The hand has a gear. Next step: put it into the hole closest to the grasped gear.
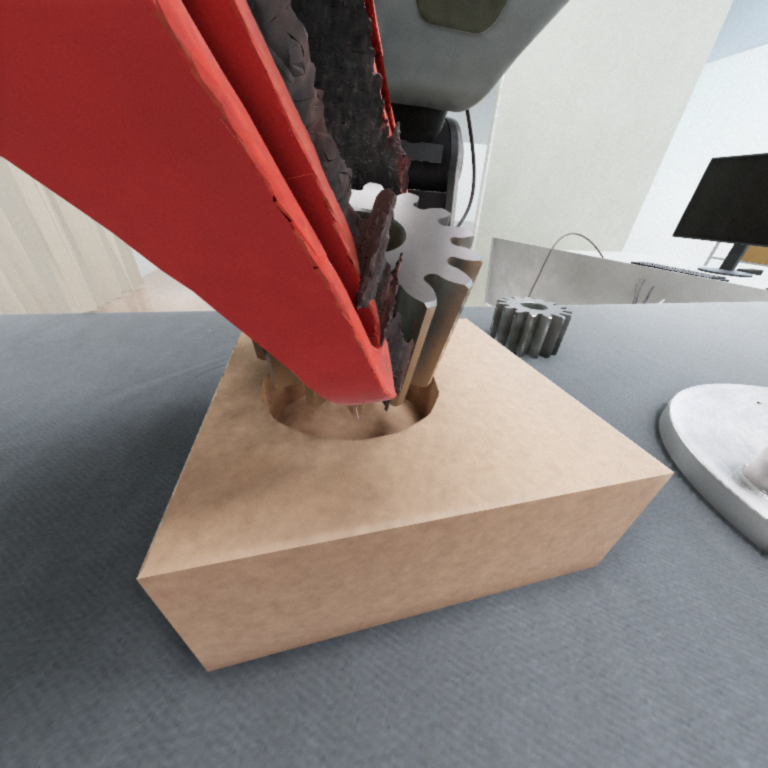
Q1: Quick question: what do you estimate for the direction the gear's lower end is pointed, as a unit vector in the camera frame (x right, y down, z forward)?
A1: [-0.14, 0.60, 0.79]

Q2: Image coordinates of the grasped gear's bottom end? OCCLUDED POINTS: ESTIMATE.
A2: (352, 337)

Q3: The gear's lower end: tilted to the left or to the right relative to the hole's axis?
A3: left

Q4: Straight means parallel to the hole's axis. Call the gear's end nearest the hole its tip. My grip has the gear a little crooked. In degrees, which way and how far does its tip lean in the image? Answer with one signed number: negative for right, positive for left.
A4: 3°

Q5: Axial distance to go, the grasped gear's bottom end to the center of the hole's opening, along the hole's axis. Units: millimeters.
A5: 12.2 mm

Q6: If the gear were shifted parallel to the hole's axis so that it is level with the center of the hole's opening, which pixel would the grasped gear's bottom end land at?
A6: (352, 381)

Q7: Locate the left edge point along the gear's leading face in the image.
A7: (257, 332)

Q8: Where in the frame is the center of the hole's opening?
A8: (352, 381)

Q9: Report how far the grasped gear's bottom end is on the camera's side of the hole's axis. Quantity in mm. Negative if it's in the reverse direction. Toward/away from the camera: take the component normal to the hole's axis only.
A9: +0.3

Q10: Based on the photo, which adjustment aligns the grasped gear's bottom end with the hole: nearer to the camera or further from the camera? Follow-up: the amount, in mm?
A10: 0.3 mm further

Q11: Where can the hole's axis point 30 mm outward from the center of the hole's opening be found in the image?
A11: (352, 255)

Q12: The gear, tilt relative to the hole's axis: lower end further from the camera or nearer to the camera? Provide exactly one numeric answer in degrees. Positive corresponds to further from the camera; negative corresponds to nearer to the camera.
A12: +21

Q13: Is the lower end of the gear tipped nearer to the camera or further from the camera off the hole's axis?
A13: further
